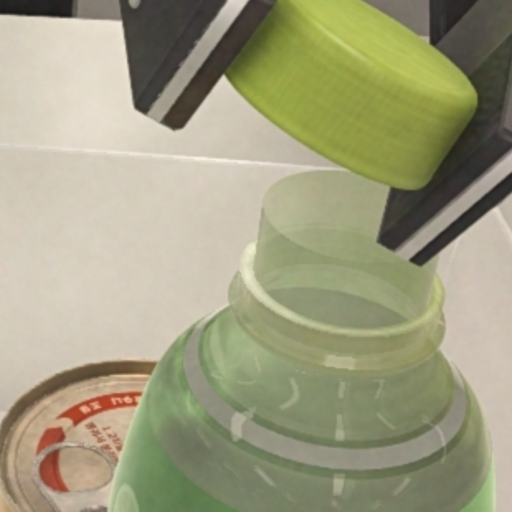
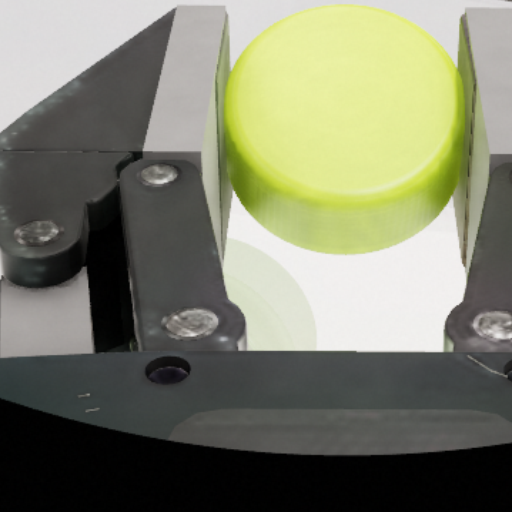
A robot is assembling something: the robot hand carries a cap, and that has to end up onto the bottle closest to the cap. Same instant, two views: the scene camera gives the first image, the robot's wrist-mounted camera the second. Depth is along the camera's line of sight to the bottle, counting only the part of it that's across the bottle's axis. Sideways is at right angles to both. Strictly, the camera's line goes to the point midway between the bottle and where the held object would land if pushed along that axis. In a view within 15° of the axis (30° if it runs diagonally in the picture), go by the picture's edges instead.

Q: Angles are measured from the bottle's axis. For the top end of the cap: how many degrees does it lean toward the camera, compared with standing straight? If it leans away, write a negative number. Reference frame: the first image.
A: -9°
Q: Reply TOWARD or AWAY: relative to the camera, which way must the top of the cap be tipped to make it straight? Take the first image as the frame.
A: TOWARD
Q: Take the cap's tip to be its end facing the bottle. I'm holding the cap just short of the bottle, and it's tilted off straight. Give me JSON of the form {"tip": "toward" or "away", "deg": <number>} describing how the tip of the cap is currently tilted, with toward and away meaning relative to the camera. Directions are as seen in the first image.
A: {"tip": "toward", "deg": 9}
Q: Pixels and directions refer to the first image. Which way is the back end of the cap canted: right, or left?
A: It's canted right.
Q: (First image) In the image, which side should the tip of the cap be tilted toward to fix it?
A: Right
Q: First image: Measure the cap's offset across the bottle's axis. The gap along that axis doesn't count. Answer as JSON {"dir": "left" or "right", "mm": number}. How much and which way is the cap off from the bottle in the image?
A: {"dir": "left", "mm": 6.0}
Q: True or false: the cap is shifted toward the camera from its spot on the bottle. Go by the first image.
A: True
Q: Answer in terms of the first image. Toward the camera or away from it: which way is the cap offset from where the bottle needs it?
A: Toward
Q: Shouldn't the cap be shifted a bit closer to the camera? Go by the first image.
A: No
